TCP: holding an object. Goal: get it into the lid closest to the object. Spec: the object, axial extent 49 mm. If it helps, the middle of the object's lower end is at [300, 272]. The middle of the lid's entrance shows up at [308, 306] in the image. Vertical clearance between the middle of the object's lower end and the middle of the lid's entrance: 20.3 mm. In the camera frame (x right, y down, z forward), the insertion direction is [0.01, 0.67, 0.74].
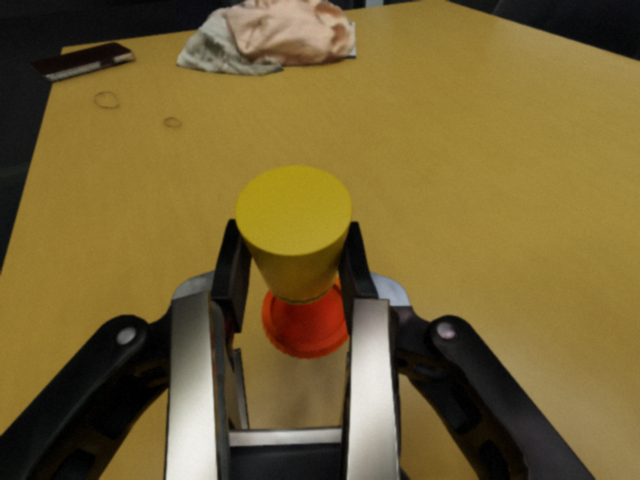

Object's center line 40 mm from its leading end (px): [295, 220]
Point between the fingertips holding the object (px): [295, 235]
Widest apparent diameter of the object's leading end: 72 px
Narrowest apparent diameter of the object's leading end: 63 px
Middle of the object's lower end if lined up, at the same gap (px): [306, 283]
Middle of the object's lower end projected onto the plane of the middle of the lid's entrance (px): [302, 294]
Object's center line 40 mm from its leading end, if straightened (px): [294, 210]
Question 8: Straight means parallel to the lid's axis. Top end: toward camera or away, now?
toward
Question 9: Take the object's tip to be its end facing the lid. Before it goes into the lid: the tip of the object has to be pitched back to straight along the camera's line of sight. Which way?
Toward the lens
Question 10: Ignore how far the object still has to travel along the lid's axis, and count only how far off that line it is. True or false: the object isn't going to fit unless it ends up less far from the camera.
True
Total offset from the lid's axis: 7.6 mm
